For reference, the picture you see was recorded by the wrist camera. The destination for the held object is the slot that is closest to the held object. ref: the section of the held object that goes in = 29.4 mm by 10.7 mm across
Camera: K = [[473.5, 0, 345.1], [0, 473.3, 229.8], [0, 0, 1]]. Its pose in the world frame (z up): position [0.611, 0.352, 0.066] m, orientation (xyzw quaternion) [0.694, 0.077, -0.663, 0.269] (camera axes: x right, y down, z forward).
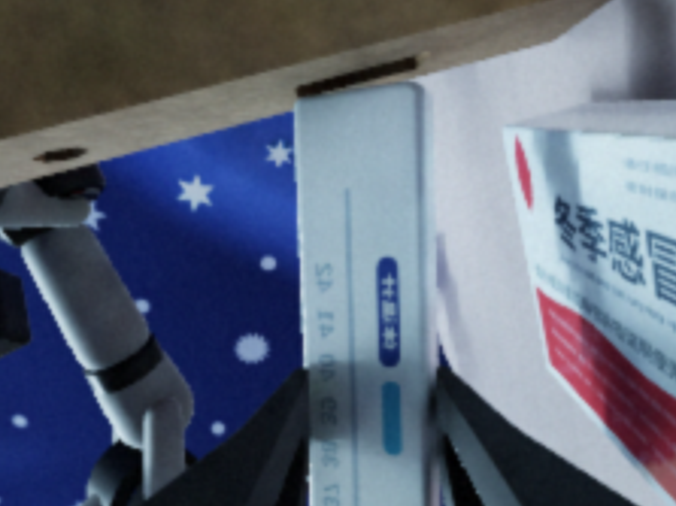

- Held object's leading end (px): (363, 89)
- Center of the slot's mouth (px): (361, 77)
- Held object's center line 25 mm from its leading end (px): (367, 205)
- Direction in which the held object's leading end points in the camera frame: [-0.04, -0.99, -0.11]
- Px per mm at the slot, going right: 4.5
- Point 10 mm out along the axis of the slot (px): (373, 120)
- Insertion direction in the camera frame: [-0.27, -0.96, -0.04]
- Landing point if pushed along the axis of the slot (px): (359, 73)
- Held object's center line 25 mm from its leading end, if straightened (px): (394, 201)
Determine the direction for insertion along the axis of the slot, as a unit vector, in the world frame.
[-0.44, 0.90, 0.00]
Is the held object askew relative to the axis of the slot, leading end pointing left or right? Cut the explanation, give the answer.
Right
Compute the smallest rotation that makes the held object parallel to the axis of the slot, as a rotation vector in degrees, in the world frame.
[12, 6, 3]
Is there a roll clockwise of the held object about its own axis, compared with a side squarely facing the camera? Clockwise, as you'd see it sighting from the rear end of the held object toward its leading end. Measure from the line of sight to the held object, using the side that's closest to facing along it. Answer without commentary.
No
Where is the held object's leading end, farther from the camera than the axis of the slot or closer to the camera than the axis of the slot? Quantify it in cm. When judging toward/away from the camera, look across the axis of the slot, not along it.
Can't tell exactly from this view: somewhere between 1.0 cm closer and 0.1 cm farther. I'd look again from closer, or from another side.
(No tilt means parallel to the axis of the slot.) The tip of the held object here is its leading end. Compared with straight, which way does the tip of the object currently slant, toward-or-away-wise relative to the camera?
Toward the camera
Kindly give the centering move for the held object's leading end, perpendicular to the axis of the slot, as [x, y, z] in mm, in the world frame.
[-3.0, -1.5, -0.5]
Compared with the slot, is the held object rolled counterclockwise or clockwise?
Counterclockwise
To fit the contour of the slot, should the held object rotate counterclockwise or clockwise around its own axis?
Clockwise
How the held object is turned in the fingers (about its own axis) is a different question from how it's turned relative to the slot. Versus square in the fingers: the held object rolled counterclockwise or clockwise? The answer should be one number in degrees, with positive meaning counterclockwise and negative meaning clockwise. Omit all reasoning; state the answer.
+21
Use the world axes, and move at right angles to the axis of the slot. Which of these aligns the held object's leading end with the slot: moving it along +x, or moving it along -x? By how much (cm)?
Hard to tell from this view: somewhere between 1.0 cm -x and 0.2 cm +x. I'd look again from closer, or from another side.
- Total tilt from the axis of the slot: 14°
